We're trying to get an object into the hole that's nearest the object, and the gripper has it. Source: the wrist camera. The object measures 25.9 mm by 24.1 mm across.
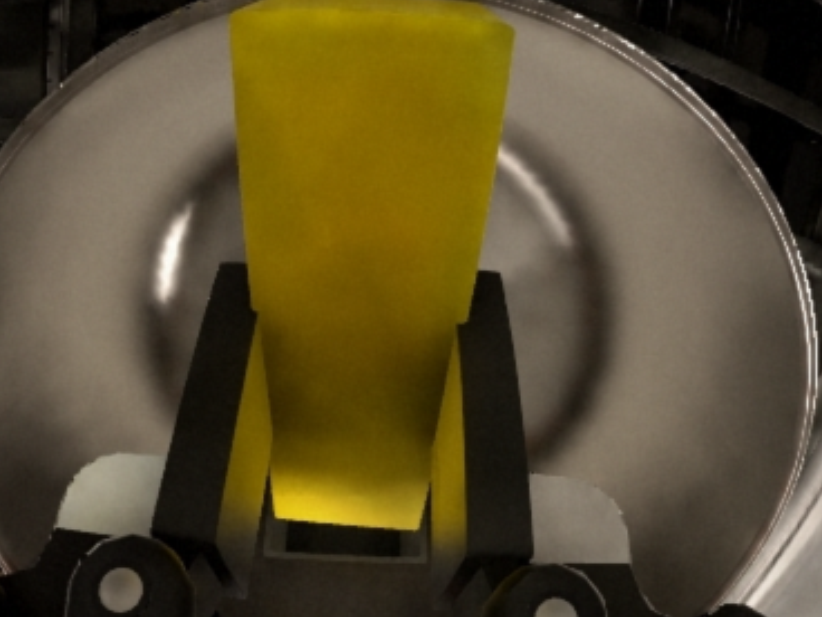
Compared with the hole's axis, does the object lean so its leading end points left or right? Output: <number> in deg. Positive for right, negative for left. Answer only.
1

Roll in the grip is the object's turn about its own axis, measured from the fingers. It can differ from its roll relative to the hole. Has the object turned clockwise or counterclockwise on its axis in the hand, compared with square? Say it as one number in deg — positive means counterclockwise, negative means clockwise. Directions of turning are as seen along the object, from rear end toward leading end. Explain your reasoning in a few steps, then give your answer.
Across its leading end, its midline runs from (284, 466) to (418, 478)
Square in the fingers, that would run from (284, 468) to (418, 477)
So it's rolled about 1° clockwise
Answer: -1

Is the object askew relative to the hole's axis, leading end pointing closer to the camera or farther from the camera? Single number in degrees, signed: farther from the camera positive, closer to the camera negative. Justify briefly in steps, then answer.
If it were straight, the object would be seen about 27° from end-on
It's seen about 37° from end-on
Its rear end leans 37 - 27 = 10° farther from the camera, so its leading end points closer to the camera
Answer: -10

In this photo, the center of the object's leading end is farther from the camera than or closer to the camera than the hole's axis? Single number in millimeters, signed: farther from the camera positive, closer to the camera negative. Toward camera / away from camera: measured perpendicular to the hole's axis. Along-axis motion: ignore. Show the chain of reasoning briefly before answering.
Leading end at (351, 472), hole at (347, 490)
Gap along the axis ≈ 12.4 mm
Pushed straight in, it lands at (349, 499)
Its miss has a component of 8.4 px closer to the camera
Scale that way ≈ 4.3 px/mm
Offset = 8.4 / 4.3 = 2.0 mm
Answer: -2.0

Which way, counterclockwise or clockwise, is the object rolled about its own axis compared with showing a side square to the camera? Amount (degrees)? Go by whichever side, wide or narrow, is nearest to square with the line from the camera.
2 deg clockwise

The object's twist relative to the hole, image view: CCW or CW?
CW

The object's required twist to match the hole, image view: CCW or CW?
CCW
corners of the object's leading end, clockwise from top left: (293, 420), (418, 431), (418, 532), (274, 519)
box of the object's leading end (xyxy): [274, 420, 418, 532]
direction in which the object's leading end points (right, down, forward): [0.00, 0.68, 0.74]
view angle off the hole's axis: 25 deg
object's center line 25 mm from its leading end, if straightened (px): (358, 398)
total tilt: 10 deg
